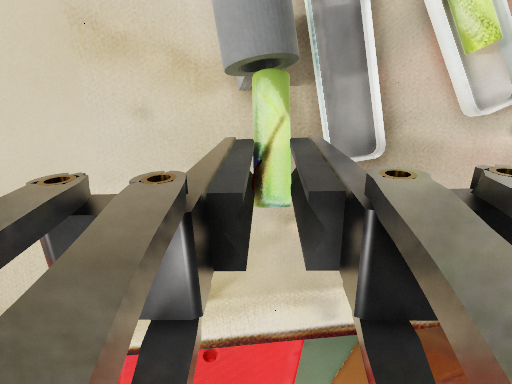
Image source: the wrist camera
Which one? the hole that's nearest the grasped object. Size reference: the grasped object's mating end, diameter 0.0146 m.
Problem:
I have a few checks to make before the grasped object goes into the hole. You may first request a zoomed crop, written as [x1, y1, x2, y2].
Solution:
[160, 10, 360, 210]
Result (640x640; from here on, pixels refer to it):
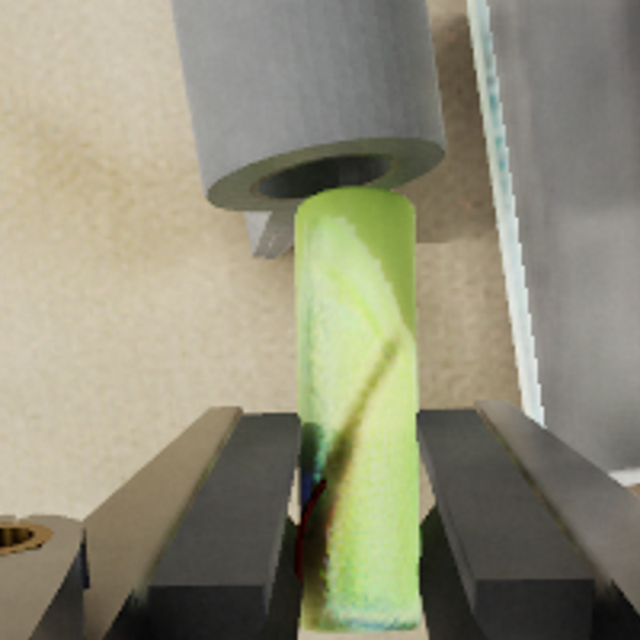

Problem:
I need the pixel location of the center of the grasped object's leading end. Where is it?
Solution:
(355, 209)

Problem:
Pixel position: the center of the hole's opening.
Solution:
(324, 178)

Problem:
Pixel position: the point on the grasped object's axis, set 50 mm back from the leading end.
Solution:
(360, 614)

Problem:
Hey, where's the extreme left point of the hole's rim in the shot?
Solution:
(258, 191)

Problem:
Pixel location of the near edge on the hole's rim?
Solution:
(320, 160)

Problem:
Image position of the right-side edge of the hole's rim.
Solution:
(392, 165)

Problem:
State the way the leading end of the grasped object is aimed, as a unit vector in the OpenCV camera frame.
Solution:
[-0.01, -1.00, 0.02]

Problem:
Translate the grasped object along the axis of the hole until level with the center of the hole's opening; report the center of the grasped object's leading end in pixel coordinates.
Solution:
(351, 183)

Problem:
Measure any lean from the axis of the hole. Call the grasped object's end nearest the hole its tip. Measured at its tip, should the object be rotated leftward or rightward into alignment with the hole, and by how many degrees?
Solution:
Leftward, 8°

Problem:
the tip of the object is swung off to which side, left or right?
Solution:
right

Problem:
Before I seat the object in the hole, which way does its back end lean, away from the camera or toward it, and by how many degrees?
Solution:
Toward the camera, by 11 degrees.

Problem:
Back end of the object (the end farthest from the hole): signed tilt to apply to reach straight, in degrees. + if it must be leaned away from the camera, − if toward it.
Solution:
11°

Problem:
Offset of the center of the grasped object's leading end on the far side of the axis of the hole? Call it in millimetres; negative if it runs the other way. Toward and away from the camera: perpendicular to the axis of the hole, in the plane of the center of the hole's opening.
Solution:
5
